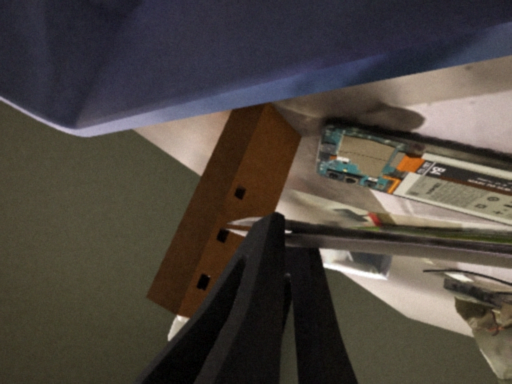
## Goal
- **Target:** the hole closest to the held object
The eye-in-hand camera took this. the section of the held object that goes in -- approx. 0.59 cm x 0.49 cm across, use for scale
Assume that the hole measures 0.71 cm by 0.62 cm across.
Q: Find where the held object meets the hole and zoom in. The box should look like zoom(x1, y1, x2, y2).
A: zoom(180, 180, 280, 280)
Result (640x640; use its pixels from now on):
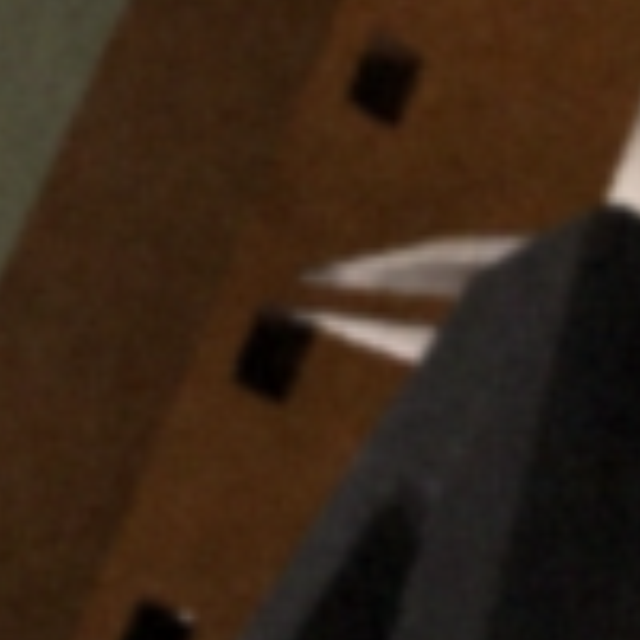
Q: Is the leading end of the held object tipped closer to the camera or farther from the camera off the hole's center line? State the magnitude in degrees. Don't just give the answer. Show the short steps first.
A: Leading end at (291, 293)
30 mm back along its center line: (424, 307)
If it were straight, that would be at (565, 334)
The difference has a component of 119.2 px closer to the camera
At about 10.5 px/mm, that's 119.2 / 10.5 = 11.4 mm
Its tail end leans asin(11.4 / 30) = 22° that way, so its leading end points farther from the camera
=> farther, 22 degrees
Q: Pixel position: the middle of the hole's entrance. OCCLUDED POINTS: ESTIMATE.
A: (274, 352)
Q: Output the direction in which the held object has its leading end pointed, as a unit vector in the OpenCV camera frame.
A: [-0.38, 0.07, 0.92]
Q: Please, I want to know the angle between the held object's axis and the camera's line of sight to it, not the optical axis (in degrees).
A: 17 degrees
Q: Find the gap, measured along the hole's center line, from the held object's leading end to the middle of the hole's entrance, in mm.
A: 0.6 mm
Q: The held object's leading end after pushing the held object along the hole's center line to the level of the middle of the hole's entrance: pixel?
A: (286, 292)
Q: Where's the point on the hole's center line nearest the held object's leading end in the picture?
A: (278, 353)
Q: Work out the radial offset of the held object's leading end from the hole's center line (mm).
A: 4.8 mm
